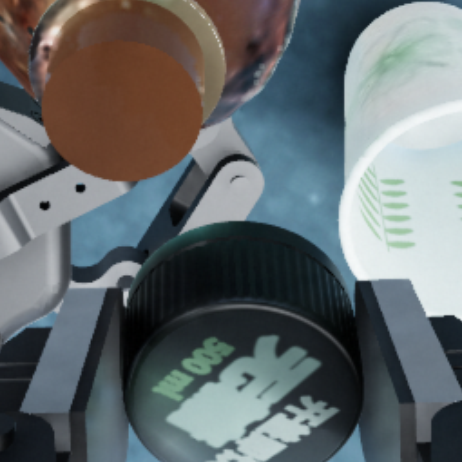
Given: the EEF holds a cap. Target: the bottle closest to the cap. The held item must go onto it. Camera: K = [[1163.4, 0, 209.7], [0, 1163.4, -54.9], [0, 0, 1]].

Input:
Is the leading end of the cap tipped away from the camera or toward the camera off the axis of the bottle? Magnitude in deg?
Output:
Away, 1°
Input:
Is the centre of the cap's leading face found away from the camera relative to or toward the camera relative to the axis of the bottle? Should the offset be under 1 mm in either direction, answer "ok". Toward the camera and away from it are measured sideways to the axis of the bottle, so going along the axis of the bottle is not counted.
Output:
Away
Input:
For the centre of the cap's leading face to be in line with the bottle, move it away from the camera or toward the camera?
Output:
Toward
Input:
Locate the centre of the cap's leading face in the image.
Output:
(238, 314)
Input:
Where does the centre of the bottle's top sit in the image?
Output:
(121, 113)
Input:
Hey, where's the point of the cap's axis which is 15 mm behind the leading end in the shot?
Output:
(240, 394)
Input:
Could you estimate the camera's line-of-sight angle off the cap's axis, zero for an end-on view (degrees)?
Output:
39°
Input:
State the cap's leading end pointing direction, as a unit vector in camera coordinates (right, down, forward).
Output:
[0.01, -0.36, 0.93]
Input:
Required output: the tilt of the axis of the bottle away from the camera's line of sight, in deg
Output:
31°
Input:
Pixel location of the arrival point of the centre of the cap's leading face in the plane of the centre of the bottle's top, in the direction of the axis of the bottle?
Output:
(238, 192)
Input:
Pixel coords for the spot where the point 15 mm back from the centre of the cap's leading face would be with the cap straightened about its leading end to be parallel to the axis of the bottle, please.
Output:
(239, 395)
